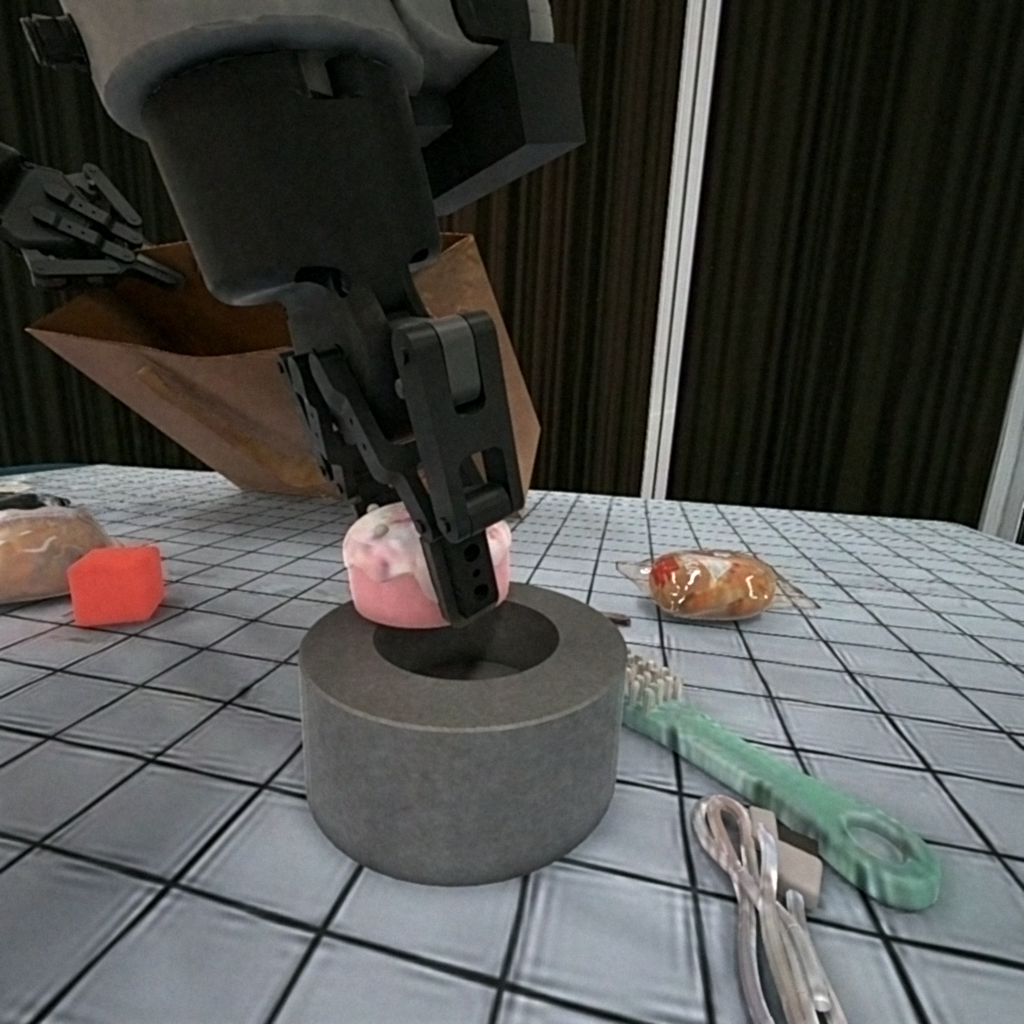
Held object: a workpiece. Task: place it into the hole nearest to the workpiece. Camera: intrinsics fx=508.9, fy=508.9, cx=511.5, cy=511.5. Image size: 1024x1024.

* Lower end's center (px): (433, 595)
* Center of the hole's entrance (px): (467, 631)
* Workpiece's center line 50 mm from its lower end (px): (424, 479)
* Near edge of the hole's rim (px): (471, 680)
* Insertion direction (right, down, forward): [-0.04, 0.98, 0.21]
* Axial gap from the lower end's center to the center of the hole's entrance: 3 mm
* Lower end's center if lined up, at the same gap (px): (467, 623)
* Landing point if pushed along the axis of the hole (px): (433, 602)

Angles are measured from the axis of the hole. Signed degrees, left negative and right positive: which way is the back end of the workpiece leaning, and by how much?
-4°

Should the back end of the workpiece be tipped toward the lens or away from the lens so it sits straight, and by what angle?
Away from the lens, 2°

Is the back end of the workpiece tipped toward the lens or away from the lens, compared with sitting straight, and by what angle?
Toward the lens, 2°

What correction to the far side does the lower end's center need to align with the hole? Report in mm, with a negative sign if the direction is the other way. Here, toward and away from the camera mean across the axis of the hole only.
-28

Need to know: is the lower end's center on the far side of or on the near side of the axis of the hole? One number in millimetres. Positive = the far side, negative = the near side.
28

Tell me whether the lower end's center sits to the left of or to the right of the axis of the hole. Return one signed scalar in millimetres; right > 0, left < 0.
-14

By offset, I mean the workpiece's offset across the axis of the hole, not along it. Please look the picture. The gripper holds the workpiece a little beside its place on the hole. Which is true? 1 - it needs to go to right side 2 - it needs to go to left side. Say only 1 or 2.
1
